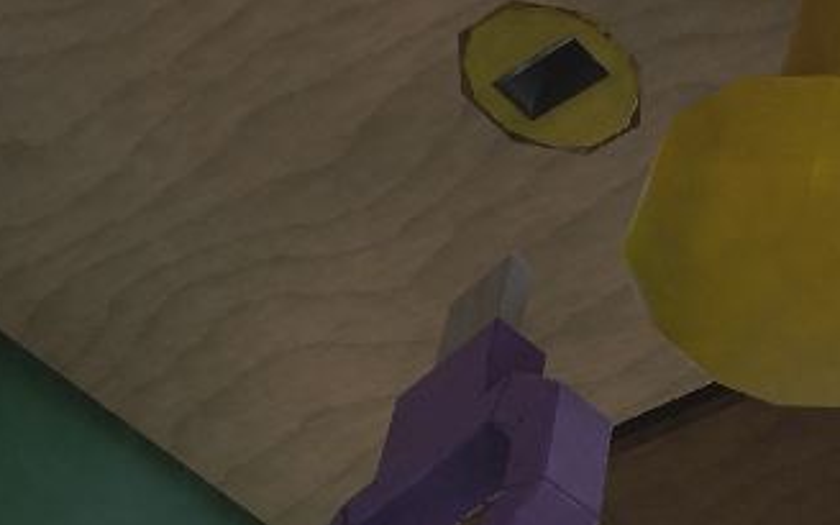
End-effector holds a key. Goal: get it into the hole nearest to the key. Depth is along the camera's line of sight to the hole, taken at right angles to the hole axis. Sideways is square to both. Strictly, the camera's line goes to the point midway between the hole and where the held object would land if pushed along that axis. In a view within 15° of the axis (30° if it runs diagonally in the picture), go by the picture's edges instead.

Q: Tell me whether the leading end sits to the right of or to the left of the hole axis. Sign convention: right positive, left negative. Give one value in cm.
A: 0.24
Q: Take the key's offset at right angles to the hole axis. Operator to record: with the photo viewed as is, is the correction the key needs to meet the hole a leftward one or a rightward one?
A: Leftward
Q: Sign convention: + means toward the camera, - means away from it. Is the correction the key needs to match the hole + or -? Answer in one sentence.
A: The correction is +.
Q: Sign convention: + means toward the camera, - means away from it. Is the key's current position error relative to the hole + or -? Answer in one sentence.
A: The error is -.
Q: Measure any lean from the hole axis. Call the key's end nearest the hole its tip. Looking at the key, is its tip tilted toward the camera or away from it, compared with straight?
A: away
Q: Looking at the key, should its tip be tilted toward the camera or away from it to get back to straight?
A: toward
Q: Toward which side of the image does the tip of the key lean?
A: Left
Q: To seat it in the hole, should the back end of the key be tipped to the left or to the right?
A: left
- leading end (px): (494, 274)
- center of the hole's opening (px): (549, 78)
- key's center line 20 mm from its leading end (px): (463, 410)
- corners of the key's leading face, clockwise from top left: (456, 291), (514, 243), (532, 258), (475, 305)
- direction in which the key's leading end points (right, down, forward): [0.02, -0.59, 0.81]
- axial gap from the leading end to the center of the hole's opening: 2.12 cm
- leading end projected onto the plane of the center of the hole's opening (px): (553, 131)
